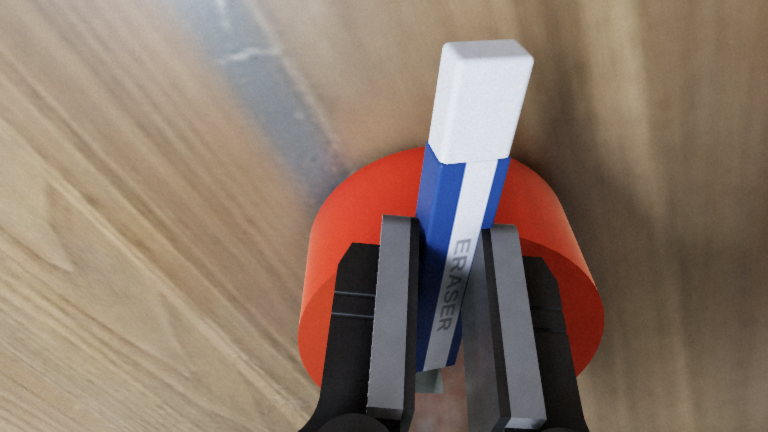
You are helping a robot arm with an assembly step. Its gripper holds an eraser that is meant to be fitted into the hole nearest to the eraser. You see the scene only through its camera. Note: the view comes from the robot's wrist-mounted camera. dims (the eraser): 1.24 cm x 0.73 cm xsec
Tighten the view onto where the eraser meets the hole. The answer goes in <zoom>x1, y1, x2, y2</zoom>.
<zoom>290, 172, 550, 432</zoom>
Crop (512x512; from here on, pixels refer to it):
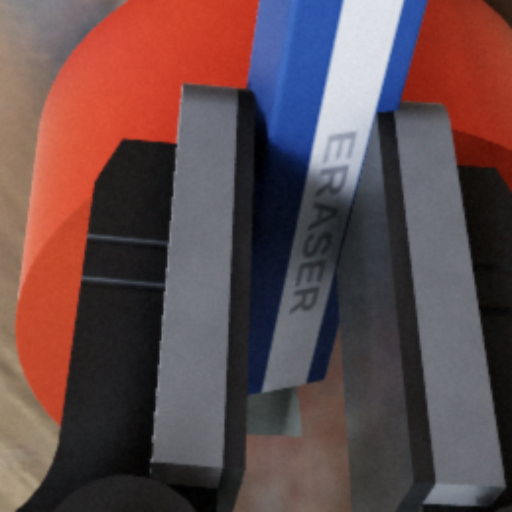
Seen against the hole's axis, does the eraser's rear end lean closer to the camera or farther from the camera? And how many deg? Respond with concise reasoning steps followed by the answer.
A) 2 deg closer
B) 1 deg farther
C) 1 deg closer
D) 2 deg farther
If it were straight, the eraser would be seen about 38° from end-on
It's seen about 36° from end-on
Its rear end leans 38 - 36 = 2° closer to the camera, so its leading end points farther from the camera
So: A
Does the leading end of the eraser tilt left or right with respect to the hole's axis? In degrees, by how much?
0 deg
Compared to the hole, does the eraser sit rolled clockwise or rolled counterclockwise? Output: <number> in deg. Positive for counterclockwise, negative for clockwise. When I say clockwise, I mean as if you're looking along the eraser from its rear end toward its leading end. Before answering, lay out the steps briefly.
Across its leading end, its midline runs from (214,375) to (315,355)
Matched to the hole, that would run from (212,363) to (318,367)
So it's rolled about 15° counterclockwise
So: 15
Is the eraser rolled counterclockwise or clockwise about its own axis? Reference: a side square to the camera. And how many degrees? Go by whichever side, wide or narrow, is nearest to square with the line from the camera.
counterclockwise, 28 deg
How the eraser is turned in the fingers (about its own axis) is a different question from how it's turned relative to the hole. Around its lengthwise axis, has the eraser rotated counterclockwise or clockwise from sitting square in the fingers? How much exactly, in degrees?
counterclockwise, 17 deg
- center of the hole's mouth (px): (244,405)
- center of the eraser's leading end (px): (265,365)
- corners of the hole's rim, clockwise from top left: (189,374), (296,378), (302,436), (190,432)
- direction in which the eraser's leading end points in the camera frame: [-0.07, 0.75, 0.66]
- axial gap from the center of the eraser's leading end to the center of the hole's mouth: 7.8 mm
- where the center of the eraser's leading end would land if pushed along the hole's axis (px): (257,405)
